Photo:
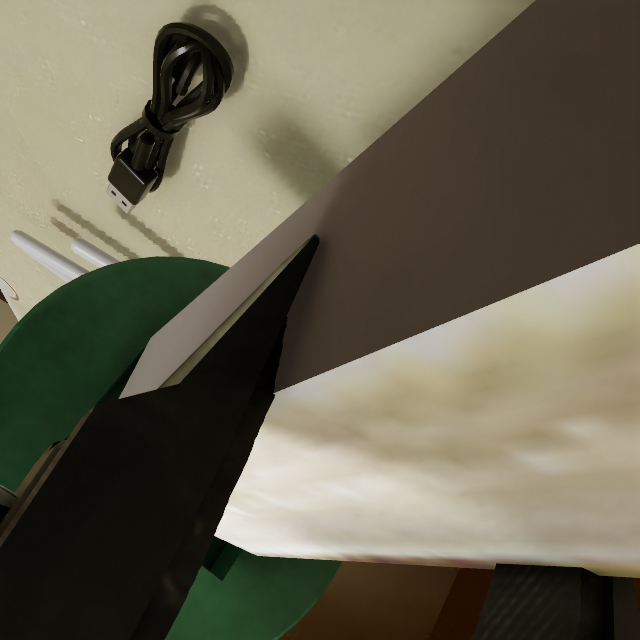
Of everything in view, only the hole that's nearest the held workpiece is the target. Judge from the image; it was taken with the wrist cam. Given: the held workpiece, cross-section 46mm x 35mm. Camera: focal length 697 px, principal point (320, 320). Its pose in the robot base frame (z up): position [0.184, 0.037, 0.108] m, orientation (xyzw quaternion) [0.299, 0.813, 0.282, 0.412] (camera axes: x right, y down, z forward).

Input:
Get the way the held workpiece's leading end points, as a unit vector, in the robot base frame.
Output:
[1.00, 0.01, 0.00]
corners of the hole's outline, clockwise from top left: (162, 326), (306, 450), (222, 581), (55, 450)
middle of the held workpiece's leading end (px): (203, 446)

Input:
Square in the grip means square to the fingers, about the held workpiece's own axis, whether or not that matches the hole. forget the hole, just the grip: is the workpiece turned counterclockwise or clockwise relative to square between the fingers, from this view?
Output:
counterclockwise

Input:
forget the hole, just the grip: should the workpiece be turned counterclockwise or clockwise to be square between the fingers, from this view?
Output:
clockwise

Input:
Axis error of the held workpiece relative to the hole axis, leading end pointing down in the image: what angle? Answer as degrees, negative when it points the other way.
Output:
0

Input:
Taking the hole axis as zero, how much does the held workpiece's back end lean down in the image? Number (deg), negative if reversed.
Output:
0
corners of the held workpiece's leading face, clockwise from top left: (151, 337), (308, 423), (257, 555), (79, 472)

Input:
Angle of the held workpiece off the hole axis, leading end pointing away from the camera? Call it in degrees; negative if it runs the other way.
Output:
0

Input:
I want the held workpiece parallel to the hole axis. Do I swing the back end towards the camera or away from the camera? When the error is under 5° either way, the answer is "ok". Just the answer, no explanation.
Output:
ok

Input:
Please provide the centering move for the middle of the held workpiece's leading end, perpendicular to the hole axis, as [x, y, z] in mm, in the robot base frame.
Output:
[0.0, 0.2, 0.1]

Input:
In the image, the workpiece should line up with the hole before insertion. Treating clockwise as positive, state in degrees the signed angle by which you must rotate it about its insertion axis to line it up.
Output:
+12°
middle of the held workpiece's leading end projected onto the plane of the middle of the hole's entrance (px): (191, 449)
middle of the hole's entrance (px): (191, 450)
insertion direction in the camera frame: [-0.48, 0.25, 0.84]
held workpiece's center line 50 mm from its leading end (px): (298, 415)
